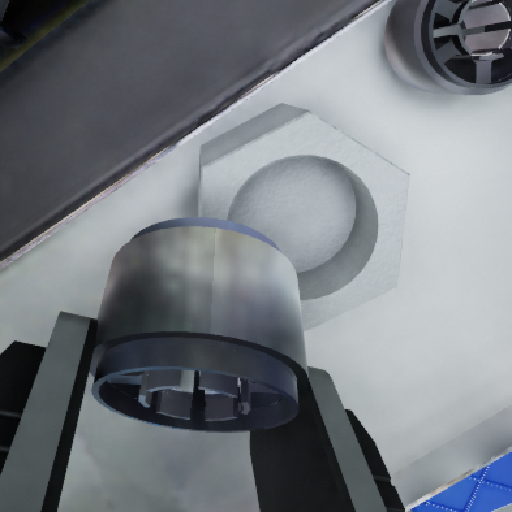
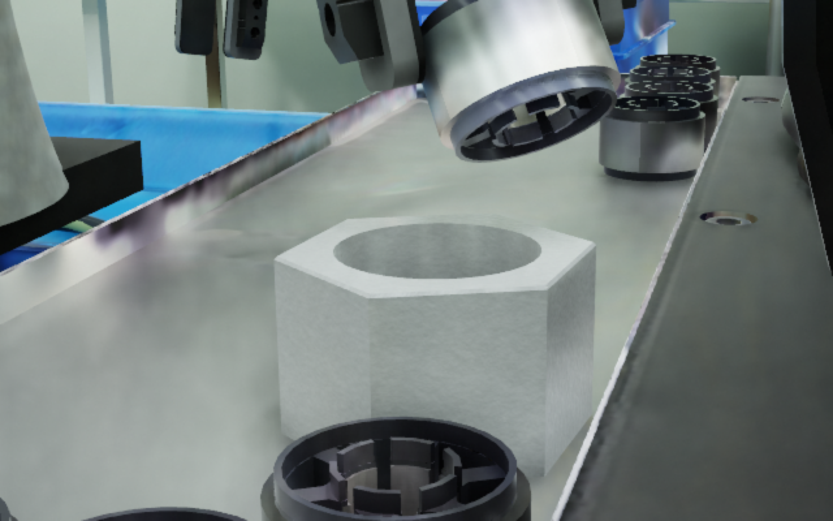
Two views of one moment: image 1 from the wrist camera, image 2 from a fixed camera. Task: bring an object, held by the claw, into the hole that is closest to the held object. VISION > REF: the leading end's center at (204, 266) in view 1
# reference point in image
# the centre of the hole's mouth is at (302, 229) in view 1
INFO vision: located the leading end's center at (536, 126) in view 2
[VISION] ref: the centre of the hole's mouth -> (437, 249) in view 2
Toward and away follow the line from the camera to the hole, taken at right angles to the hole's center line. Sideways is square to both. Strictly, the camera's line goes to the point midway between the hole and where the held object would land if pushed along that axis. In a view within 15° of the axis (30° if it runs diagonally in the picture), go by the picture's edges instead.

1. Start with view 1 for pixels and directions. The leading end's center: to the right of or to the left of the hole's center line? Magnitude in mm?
23.1 mm left

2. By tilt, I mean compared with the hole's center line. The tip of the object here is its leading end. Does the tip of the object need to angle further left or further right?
Further left

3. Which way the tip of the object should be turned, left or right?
It should be turned to the left.

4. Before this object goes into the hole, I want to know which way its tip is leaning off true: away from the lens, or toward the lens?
Toward the lens
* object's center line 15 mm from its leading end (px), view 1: (198, 344)
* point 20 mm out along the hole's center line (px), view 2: (436, 140)
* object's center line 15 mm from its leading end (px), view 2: (511, 55)
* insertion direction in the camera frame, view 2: [0.01, 0.96, 0.28]
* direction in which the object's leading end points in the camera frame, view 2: [0.30, 0.93, -0.24]
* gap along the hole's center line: 19.4 mm
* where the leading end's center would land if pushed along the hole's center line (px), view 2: (534, 226)
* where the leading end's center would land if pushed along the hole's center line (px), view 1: (202, 230)
